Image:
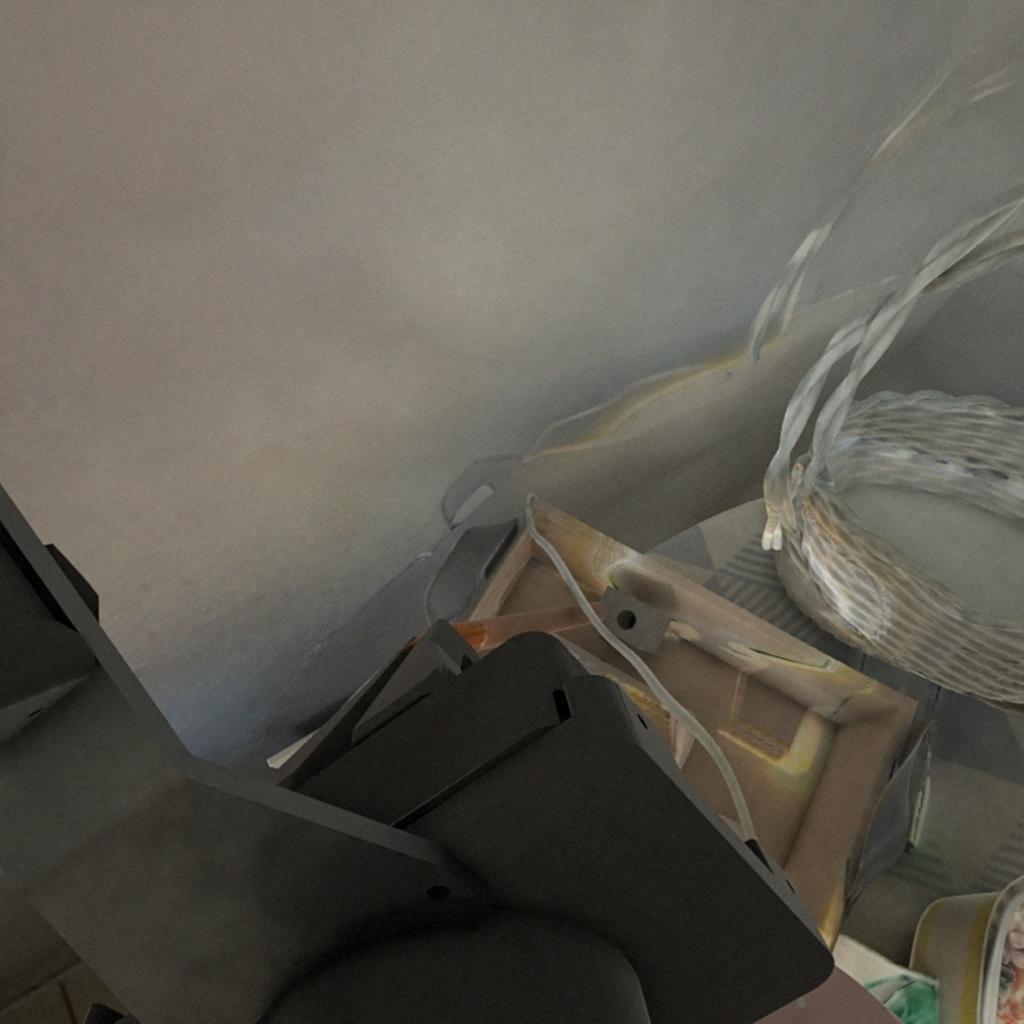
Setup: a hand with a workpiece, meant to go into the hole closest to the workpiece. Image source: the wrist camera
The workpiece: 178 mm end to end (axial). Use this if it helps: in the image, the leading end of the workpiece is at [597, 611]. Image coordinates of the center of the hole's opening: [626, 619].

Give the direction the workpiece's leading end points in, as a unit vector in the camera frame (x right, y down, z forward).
[0.39, 0.07, 0.92]

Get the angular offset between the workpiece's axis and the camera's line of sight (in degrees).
17

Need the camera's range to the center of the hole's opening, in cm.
37.4 cm

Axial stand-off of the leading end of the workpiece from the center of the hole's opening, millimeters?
30.3 mm

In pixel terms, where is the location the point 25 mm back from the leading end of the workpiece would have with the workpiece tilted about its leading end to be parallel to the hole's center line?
[576, 604]

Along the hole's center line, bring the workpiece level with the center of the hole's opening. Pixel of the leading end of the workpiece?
[620, 619]

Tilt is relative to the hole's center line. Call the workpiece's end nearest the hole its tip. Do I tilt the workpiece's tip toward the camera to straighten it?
Yes.

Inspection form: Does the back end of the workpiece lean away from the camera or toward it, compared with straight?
The back end leans 10° toward the camera.

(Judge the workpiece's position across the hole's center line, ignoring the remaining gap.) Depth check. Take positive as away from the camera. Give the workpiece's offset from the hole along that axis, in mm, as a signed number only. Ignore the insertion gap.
+3.4

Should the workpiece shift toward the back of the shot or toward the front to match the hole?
Toward the front

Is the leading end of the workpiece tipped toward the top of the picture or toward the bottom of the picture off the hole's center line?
Up
